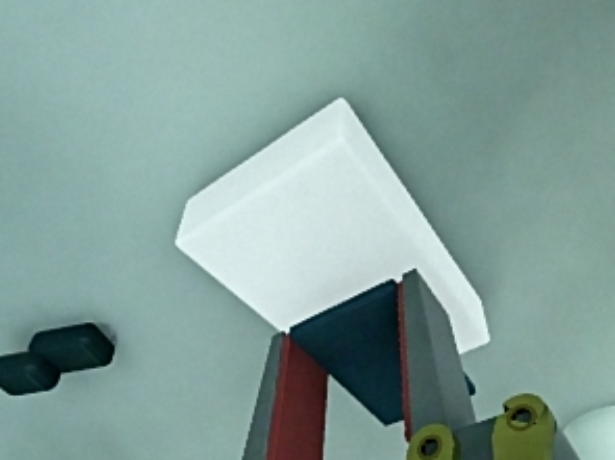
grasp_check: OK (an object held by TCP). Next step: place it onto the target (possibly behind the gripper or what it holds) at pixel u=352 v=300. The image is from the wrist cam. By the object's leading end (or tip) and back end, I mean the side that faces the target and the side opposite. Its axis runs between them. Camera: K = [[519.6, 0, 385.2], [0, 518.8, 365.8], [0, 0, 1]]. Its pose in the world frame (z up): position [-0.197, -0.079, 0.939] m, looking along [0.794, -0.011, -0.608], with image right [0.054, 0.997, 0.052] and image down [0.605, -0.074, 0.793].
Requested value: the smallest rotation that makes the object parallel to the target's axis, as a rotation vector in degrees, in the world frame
[-2, 3, 0]
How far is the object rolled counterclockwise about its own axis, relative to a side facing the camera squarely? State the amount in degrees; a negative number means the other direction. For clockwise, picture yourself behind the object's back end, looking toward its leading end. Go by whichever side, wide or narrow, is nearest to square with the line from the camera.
29
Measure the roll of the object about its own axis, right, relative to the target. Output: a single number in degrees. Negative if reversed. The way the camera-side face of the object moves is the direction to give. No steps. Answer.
1
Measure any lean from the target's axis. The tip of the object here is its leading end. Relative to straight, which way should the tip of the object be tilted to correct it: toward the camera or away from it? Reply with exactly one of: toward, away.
toward
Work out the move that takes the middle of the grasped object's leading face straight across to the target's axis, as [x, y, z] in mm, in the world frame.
[-9.2, -11.7, 0.0]
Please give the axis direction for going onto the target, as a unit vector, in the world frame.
[0.00, 0.00, -1.00]
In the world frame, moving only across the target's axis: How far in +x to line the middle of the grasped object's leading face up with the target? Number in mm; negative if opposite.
-9
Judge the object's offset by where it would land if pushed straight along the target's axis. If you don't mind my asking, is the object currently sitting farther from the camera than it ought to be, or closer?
farther
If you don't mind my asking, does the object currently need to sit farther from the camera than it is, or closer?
closer
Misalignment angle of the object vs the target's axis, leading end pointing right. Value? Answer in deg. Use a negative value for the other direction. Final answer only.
2
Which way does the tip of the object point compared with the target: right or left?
Right
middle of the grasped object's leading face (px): (388, 357)
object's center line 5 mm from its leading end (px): (388, 368)
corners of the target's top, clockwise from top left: (172, 246), (342, 137), (491, 343), (357, 396)
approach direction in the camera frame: [-0.05, -0.79, 0.61]
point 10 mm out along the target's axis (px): (352, 321)
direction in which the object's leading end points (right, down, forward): [-0.02, -0.76, 0.65]
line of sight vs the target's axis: 45°
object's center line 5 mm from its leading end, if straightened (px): (389, 368)
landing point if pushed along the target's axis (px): (385, 315)
